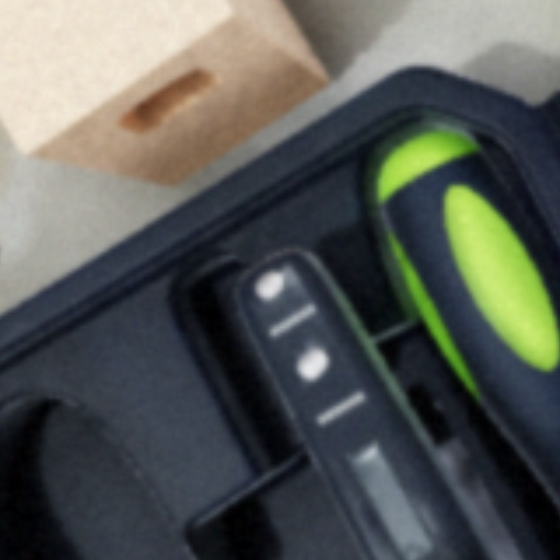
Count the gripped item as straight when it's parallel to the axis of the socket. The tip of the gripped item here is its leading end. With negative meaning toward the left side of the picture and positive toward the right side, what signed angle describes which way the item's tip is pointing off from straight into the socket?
+2°
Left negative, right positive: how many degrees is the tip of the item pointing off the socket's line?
2°
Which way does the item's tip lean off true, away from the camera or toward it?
Away
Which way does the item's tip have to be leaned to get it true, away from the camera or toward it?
Toward
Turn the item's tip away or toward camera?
toward
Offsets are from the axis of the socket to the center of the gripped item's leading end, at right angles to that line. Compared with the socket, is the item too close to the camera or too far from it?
Too close
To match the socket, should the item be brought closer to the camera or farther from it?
Farther
